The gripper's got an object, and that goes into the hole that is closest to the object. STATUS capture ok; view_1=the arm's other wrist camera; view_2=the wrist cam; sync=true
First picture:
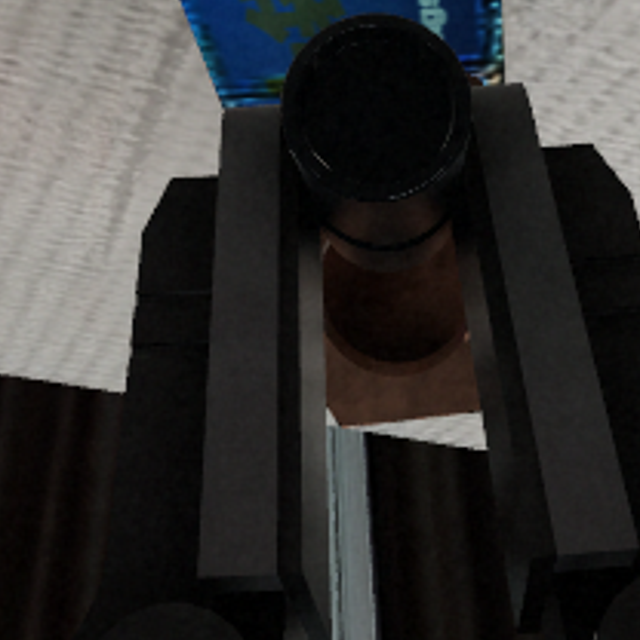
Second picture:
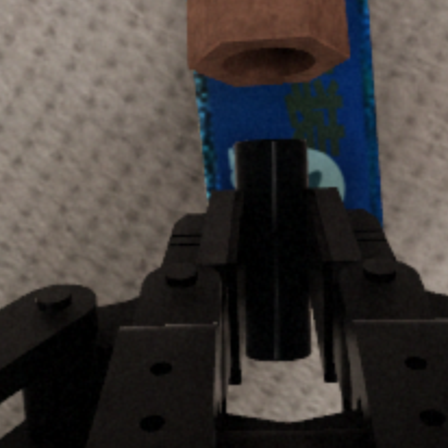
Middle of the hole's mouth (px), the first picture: (394, 289)
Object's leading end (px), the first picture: (386, 197)
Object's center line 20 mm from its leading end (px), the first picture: (382, 163)
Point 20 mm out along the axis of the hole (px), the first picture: (391, 306)
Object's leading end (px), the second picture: (270, 141)
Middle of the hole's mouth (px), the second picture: (268, 63)
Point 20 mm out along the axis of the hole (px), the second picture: (274, 157)
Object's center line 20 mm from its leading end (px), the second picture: (273, 235)
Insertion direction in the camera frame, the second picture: [-0.05, -0.94, 0.33]
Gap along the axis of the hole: 14.2 mm
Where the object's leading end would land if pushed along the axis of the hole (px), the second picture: (266, 79)
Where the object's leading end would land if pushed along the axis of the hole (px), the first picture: (388, 196)
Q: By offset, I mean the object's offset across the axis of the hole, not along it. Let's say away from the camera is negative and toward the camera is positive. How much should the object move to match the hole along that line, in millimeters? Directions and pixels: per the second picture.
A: +10.9 mm
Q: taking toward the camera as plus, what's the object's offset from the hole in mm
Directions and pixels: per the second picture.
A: -10.9 mm
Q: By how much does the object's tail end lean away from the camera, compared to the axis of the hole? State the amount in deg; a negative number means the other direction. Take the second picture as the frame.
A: 9
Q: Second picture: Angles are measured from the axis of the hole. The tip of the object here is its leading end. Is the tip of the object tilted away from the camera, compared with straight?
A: No
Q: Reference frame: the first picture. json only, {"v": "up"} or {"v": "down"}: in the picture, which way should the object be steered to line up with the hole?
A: {"v": "down"}
